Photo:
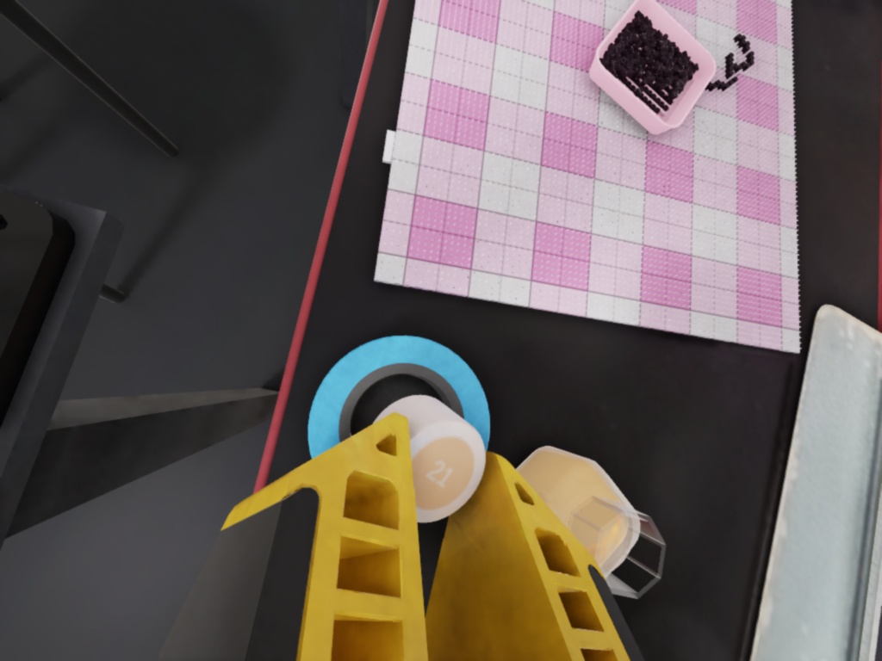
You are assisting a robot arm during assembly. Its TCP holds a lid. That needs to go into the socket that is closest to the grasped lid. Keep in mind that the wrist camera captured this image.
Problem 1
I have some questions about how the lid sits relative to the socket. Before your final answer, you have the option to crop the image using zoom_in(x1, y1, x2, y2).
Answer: zoom_in(250, 310, 480, 540)
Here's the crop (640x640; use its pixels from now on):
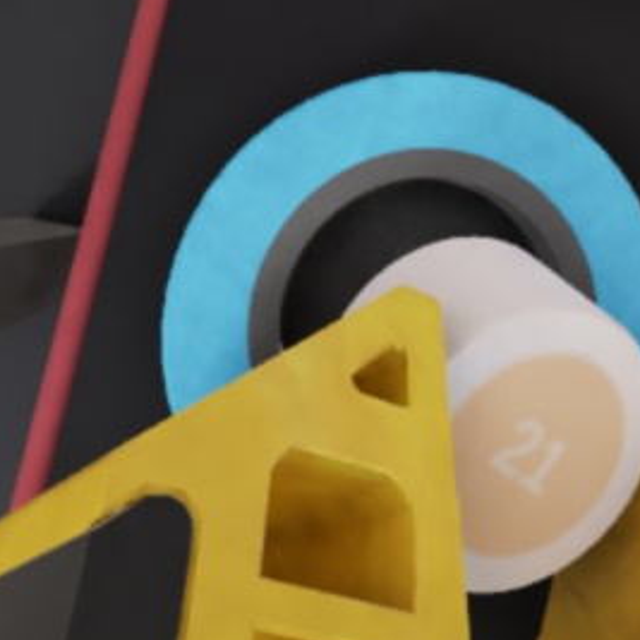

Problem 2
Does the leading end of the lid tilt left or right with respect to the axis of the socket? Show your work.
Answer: Leading end at (449, 363)
10 mm back along its center line: (490, 409)
If it were straight, that would be at (464, 378)
The difference has a component of 28.0 px right
At about 10.16 px/mm, that's 28.0 / 10.16 = 2.8 mm
Its rear end leans asin(2.8 / 10) = 16° that way, so its leading end points left
So: Left

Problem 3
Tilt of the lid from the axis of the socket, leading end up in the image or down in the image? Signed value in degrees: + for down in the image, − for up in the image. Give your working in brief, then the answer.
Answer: Leading end at (449, 363)
10 mm back along its center line: (490, 409)
If it were straight, that would be at (464, 378)
The difference has a component of 33.1 px down in the image
At about 10.61 px/mm, that's 33.1 / 10.61 = 3.1 mm
Its rear end leans asin(3.1 / 10) = 18° that way, so its leading end points up in the image
So: -18

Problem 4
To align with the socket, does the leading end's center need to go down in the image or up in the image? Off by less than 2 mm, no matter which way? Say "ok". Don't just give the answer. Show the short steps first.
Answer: Leading end at (449, 363), socket at (428, 324)
Gap along the axis ≈ 10.6 mm
Pushed straight in, it lands at (435, 349)
Its miss has a component of 26.0 px down in the image
Scale that way ≈ 8.9 px/mm
Offset = 26.0 / 8.9 = 2.9 mm
So: Up

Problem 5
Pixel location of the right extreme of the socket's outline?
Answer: (570, 320)

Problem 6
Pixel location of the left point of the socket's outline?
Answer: (278, 327)

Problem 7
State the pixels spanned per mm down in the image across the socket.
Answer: 8.9

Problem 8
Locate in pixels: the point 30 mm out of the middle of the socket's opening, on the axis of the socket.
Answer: (471, 362)

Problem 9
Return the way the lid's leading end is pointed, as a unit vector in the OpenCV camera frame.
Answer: [-0.47, -0.20, 0.86]

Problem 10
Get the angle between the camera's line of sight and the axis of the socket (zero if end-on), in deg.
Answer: 10 deg
